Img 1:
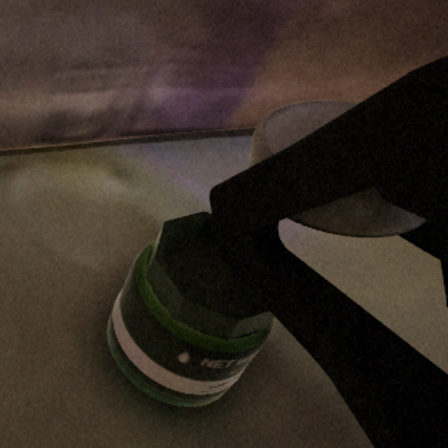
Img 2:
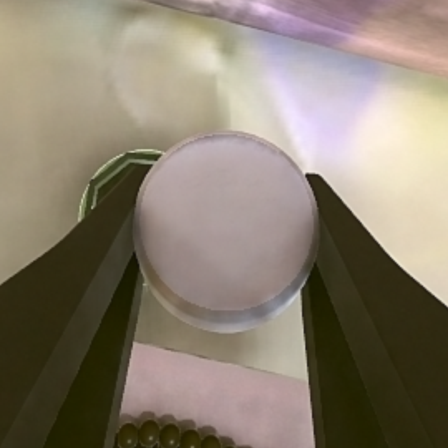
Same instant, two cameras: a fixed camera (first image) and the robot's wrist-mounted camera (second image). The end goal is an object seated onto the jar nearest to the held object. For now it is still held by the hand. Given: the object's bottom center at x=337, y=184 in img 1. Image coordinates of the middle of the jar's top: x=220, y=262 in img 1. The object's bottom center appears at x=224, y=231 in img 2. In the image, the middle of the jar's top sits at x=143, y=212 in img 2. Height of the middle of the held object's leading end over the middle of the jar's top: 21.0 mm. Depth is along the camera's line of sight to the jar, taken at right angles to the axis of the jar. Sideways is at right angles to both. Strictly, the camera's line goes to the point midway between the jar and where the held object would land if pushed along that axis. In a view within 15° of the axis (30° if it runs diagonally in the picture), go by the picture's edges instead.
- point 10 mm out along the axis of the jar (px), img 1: x=240, y=228
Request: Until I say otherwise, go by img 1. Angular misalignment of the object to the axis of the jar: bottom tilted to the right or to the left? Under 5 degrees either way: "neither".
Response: right
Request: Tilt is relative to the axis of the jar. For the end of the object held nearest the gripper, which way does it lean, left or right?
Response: left
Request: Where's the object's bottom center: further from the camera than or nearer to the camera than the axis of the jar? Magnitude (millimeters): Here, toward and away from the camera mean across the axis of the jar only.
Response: 11.6 mm further
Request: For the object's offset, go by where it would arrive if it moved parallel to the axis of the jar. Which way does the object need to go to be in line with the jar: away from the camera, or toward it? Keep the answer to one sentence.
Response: It needs to go toward the camera.
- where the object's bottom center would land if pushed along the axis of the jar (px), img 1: x=290, y=257
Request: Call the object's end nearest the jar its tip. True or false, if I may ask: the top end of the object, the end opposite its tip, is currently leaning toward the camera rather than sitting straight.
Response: False
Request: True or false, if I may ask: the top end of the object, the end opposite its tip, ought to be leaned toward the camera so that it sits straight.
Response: True
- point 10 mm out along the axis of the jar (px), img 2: x=142, y=209
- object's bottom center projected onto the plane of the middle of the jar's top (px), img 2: x=212, y=233
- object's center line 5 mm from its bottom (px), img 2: x=225, y=222
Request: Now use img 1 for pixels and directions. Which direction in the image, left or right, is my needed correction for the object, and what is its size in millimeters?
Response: Left, 10.4 mm
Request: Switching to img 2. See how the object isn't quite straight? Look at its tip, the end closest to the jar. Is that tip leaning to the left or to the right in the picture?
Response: Right
